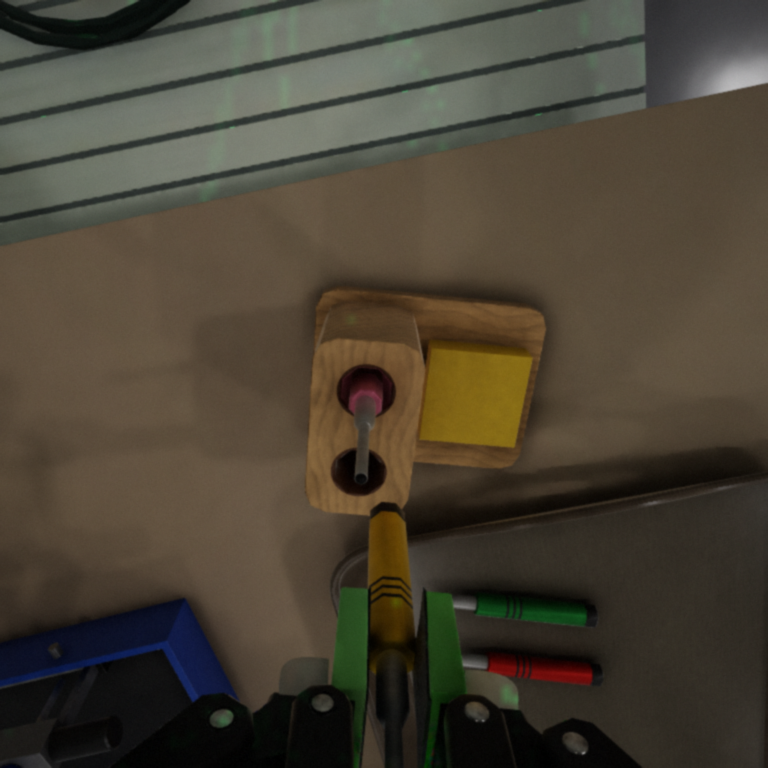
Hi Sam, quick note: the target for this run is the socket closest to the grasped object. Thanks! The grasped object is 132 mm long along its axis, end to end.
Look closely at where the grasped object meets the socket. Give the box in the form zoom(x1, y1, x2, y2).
zoom(250, 400, 500, 650)
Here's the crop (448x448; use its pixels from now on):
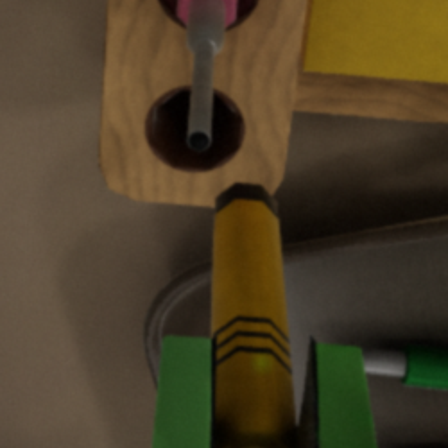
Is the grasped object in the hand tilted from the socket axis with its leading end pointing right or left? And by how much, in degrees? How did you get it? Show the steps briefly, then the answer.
Leading end at [245, 208]
50 mm back along its center line: [249, 358]
If it were straight, that would be at [247, 379]
The difference has a component of 1.2 px right
At about 5.91 px/mm, that's 1.2 / 5.91 = 0.2 mm
Its back end leans asin(0.2 / 50) = 0° that way
Answer: 0°
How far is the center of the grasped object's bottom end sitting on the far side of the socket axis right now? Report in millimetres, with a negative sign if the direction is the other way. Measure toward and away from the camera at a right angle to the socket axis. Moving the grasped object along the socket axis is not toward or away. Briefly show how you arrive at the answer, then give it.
Leading end at [245, 208], socket at [194, 129]
Gap along the axis ≈ 33.4 mm
Pushed straight in, it lands at [244, 128]
Its miss has a component of 2.2 px to the near side
Scale that way ≈ 3.6 px/mm
Offset = 2.2 / 3.6 = 0.6 mm
Answer: -0.6
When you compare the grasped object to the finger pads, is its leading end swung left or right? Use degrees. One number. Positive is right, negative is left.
-1
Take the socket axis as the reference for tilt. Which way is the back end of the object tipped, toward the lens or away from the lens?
Toward the lens
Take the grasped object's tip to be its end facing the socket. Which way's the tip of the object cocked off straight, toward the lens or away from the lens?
Away
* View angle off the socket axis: 30°
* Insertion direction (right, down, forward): [0.00, -0.37, 0.93]
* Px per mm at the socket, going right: 4.1
